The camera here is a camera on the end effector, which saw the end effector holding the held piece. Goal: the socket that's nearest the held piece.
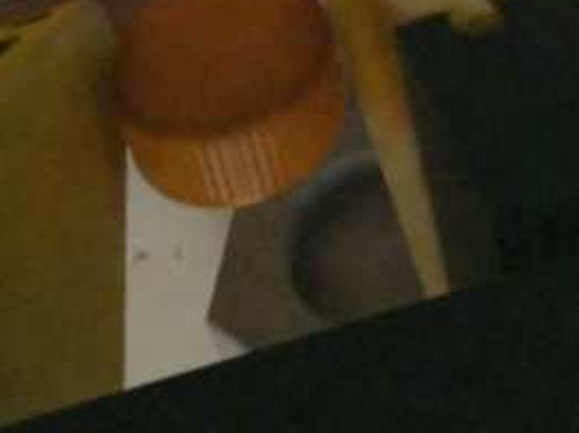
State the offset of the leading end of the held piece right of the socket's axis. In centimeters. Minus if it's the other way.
-1.5

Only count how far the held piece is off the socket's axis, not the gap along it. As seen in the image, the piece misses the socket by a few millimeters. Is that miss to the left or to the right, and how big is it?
To the left, 15 mm

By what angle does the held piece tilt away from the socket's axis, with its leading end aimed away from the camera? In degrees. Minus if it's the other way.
+3

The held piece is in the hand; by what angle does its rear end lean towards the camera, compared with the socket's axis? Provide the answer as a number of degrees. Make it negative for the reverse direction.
+3

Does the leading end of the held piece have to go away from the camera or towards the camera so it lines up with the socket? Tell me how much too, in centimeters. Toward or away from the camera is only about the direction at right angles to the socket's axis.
away, 0.1 cm

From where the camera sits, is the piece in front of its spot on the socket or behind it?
in front
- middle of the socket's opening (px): (379, 229)
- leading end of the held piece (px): (239, 108)
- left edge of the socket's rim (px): (283, 263)
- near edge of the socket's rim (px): (413, 327)
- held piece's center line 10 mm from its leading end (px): (222, 55)
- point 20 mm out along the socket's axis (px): (358, 138)
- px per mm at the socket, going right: 6.4
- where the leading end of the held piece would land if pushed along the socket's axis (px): (289, 266)
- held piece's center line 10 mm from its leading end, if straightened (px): (221, 52)
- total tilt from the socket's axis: 3°
